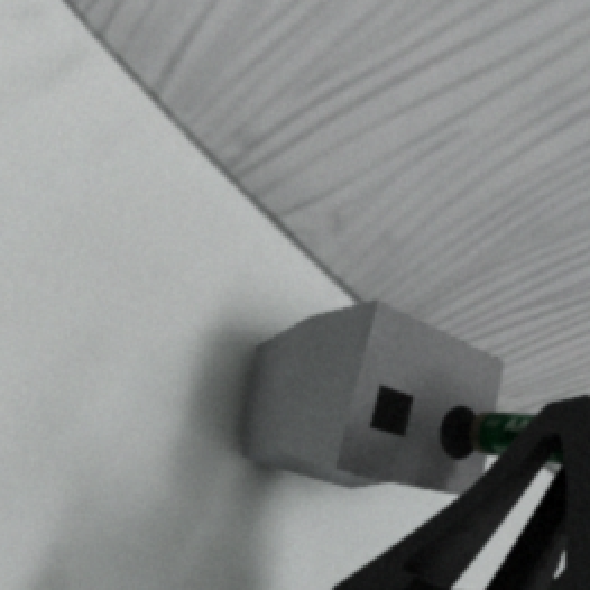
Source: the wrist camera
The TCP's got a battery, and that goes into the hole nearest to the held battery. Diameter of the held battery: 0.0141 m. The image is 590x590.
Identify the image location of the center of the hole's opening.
[460, 432]
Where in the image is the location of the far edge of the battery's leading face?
[498, 433]
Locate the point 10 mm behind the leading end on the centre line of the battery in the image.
[506, 435]
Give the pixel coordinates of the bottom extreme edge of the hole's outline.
[458, 459]
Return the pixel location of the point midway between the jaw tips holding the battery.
[587, 417]
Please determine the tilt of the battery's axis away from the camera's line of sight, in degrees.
45°
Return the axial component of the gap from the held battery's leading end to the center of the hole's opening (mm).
4.7 mm
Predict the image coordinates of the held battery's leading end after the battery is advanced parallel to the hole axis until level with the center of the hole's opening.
[473, 431]
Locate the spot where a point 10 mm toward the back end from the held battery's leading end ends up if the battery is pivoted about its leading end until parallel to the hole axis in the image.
[507, 434]
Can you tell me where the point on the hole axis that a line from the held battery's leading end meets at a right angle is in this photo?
[471, 433]
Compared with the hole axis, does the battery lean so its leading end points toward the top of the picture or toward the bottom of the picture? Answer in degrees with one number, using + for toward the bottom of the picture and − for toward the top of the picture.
-1
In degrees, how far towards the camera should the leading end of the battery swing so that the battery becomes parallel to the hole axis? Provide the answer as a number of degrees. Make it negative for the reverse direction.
2
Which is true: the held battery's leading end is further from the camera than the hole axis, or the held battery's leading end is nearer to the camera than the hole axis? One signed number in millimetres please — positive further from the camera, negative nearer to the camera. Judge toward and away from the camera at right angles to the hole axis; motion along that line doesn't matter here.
5.7
